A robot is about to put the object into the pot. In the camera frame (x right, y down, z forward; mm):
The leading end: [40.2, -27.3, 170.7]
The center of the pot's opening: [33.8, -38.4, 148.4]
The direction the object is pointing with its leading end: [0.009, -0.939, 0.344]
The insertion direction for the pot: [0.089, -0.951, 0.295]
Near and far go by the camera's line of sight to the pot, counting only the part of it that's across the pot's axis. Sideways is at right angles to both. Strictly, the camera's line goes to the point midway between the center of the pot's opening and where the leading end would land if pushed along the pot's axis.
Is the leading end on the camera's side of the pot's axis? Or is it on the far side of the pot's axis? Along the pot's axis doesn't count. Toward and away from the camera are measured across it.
Far side
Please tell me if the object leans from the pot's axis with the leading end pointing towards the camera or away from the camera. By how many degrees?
Away, 2 deg
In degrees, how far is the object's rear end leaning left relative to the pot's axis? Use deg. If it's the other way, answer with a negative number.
-5
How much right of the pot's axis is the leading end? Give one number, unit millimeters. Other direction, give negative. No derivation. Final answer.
+2
